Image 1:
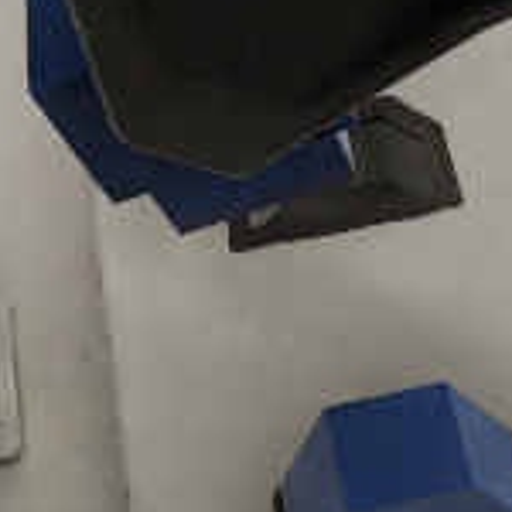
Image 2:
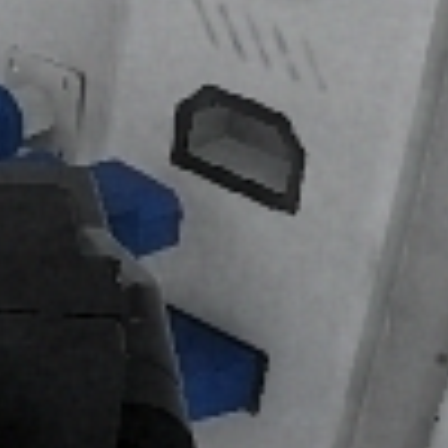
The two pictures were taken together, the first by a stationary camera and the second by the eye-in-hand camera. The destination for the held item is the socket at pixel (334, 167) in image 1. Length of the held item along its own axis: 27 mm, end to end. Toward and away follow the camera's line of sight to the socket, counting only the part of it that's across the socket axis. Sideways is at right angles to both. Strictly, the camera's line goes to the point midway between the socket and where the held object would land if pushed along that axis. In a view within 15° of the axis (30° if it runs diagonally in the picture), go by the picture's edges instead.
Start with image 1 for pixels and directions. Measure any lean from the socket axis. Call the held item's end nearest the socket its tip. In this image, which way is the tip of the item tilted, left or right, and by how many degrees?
Right, 10 degrees
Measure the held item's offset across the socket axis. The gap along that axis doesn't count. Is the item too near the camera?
Yes
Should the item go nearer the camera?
No
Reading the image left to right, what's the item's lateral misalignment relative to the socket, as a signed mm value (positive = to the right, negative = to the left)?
-6.9 mm
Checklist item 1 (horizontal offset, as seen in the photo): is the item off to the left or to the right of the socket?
Left
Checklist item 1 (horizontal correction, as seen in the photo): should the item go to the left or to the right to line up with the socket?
Right
